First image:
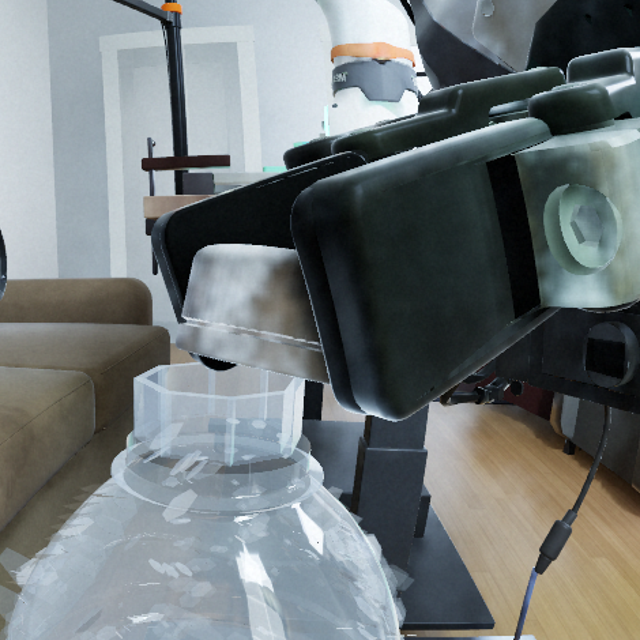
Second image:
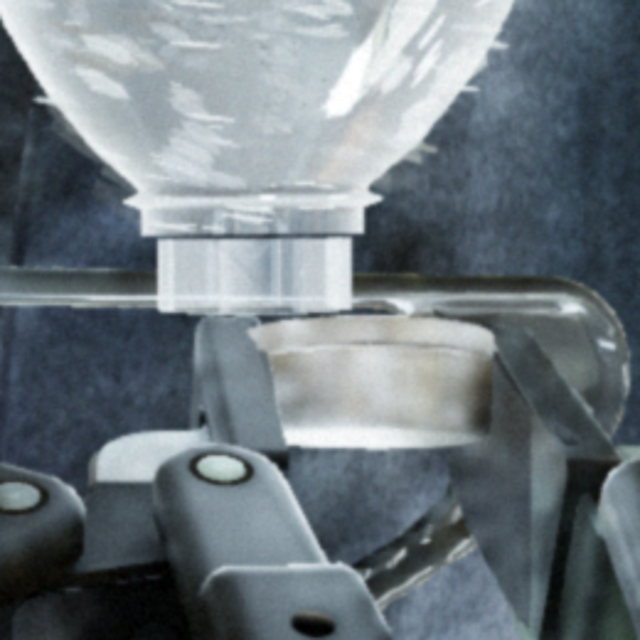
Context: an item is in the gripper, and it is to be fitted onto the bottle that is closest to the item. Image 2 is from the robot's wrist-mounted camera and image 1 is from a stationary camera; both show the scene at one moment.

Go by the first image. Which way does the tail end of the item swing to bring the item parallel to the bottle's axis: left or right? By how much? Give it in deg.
10 degrees left
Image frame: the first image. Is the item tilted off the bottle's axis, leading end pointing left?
Yes
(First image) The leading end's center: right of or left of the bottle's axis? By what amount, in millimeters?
9.1 mm right
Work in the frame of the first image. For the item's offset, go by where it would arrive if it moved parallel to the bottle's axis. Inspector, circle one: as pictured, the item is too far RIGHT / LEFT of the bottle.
Right
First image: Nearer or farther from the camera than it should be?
nearer
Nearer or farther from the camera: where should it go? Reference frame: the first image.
farther
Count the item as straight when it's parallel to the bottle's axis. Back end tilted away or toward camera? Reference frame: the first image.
away
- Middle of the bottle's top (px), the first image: (220, 377)
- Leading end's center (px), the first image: (293, 371)
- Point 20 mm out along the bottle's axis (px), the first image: (220, 225)
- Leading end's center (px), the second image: (365, 335)
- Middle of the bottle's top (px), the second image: (252, 308)
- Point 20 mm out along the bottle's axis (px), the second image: (252, 478)
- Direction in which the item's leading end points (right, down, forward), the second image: [0.02, -0.99, 0.15]
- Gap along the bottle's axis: 3.1 mm
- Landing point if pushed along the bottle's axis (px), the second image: (365, 308)
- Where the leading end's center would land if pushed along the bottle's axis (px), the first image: (292, 397)
